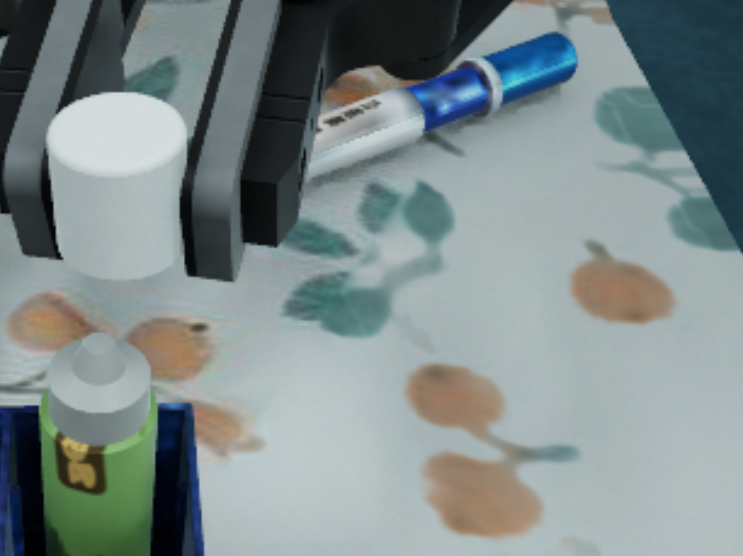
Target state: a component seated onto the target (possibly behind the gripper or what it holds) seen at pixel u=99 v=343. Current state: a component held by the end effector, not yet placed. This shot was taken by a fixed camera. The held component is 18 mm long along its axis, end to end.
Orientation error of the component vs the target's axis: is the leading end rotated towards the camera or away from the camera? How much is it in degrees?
2° towards

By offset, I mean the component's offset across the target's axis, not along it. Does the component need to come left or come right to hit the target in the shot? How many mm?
Left, 3.1 mm

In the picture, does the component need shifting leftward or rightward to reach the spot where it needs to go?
It needs shifting leftward.

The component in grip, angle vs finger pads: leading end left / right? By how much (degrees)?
0°

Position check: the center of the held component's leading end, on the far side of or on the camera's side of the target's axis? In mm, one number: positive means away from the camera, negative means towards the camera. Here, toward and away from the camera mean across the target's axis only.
4.3

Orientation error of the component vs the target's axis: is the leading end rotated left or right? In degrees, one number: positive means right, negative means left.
4
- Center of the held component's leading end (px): [122, 239]
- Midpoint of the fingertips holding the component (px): [133, 191]
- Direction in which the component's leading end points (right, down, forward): [0.03, 0.74, 0.67]
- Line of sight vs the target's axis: 44°
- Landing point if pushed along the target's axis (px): [120, 322]
